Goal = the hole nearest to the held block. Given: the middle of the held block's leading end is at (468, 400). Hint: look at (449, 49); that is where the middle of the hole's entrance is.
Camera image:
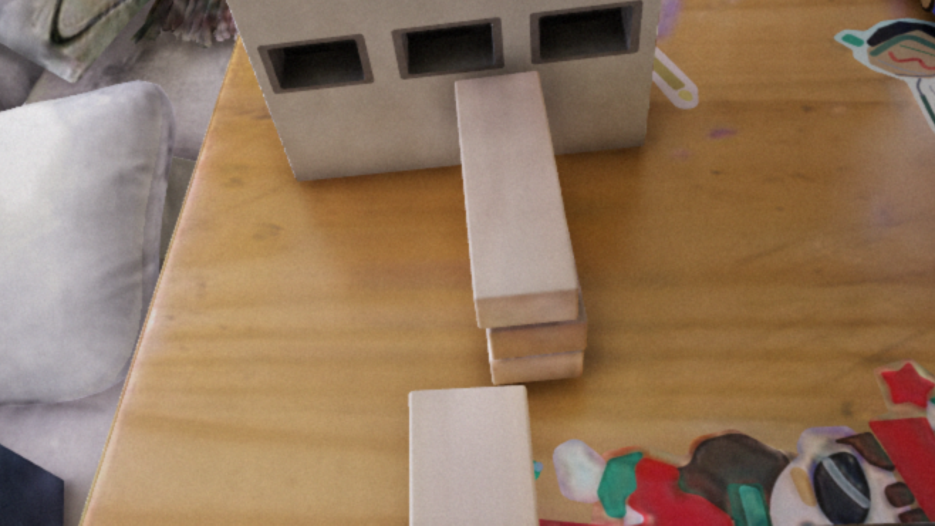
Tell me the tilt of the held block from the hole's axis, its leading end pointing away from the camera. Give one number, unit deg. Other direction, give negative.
-3
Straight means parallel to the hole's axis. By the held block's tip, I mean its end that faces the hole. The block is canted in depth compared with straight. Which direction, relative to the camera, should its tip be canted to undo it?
Away from the camera
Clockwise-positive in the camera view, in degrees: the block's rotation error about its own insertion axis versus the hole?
2°
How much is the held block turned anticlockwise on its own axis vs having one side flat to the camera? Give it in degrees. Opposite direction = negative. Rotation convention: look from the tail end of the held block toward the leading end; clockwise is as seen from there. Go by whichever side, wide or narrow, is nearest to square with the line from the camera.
2
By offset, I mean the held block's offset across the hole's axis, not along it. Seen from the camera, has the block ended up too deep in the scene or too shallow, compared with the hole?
Too deep
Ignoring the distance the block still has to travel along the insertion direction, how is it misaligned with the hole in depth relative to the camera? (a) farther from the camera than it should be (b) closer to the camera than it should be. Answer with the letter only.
a
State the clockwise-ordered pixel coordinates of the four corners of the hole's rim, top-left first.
(400, 33), (491, 22), (495, 64), (408, 74)
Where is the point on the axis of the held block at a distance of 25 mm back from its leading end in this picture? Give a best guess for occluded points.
(474, 519)
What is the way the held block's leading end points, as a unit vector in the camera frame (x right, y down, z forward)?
[-0.01, -0.82, 0.58]
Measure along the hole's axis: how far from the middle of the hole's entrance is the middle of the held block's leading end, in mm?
106.8 mm
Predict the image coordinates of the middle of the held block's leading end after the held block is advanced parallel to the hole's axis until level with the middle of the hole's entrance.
(449, 66)
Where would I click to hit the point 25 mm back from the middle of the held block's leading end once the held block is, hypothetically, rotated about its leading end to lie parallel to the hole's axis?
(475, 517)
